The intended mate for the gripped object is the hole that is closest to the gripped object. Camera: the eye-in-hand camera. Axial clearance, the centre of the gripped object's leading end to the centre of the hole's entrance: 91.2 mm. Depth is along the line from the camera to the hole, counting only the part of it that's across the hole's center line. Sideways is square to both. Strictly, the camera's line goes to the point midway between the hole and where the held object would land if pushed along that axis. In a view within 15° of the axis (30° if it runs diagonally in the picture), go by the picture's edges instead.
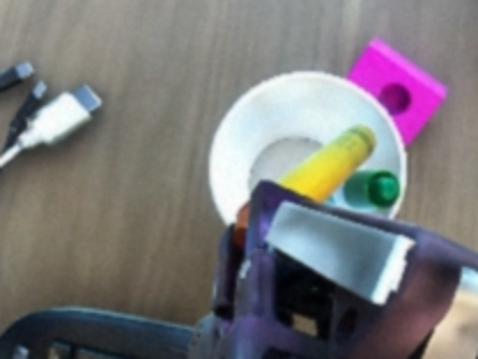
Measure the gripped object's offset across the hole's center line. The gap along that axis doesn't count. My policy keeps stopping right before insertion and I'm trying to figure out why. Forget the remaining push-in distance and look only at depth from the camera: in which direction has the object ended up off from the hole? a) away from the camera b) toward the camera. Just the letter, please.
b
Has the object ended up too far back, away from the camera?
No
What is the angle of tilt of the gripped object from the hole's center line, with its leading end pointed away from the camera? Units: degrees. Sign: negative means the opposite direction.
+1.1
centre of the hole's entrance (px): (394, 99)
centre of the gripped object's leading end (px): (359, 142)
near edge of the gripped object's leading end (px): (368, 127)
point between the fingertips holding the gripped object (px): (271, 219)
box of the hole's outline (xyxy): [378, 83, 410, 115]
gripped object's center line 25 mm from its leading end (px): (341, 157)
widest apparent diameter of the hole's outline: 33 px
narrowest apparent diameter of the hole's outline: 32 px
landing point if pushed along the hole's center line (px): (391, 91)
